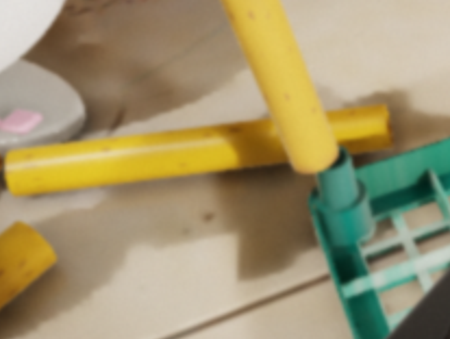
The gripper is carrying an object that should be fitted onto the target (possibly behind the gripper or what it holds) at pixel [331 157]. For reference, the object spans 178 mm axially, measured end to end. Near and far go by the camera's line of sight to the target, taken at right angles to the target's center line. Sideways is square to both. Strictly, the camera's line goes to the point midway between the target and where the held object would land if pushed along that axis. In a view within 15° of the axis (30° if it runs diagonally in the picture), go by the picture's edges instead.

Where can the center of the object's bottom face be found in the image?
(315, 156)

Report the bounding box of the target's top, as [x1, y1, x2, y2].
[312, 145, 349, 170]

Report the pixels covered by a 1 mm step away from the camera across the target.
1.5

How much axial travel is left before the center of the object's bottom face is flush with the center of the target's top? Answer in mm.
5.9 mm

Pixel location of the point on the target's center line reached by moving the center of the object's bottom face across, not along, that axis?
(328, 147)

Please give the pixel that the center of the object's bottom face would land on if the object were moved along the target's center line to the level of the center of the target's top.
(318, 167)

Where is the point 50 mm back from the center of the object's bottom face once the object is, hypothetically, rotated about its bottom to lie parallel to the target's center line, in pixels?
(292, 60)

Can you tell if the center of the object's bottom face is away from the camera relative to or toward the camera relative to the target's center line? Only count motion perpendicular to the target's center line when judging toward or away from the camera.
Toward

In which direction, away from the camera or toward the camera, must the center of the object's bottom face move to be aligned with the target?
Away

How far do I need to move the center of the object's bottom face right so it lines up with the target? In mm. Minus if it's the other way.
6.1

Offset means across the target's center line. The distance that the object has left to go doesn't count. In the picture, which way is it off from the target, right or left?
left

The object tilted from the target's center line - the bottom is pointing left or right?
Right

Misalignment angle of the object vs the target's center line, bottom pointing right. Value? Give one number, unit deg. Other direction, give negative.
7
